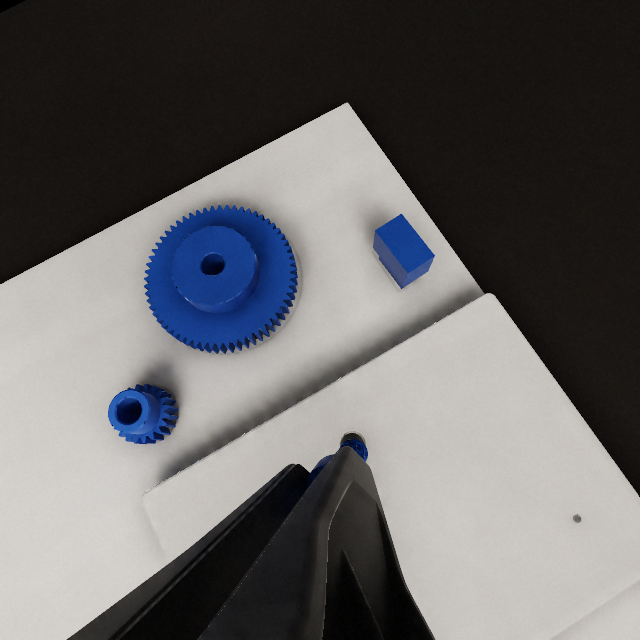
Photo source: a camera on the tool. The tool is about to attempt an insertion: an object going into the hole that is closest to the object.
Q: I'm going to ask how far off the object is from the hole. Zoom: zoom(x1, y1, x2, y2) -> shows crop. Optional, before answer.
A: zoom(300, 410, 400, 510)
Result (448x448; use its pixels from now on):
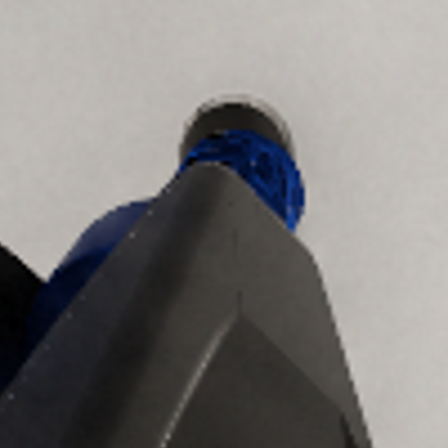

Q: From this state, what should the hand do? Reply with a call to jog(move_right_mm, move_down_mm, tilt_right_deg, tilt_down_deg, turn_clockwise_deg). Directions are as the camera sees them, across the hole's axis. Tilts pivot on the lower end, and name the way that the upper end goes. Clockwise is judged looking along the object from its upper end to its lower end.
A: jog(0.1, -3.3, 12, -19, 0)

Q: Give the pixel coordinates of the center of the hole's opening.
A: (236,151)

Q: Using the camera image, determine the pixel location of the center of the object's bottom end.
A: (241,190)

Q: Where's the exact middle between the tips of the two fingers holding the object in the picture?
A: (116,250)

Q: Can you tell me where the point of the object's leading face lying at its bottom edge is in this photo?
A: (247,254)

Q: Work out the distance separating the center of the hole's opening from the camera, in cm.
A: 18.3 cm

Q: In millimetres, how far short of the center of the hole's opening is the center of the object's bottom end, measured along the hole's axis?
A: Hard to tell when looking along the axis: roughly 20 to 40 mm. A look from the side would settle it.
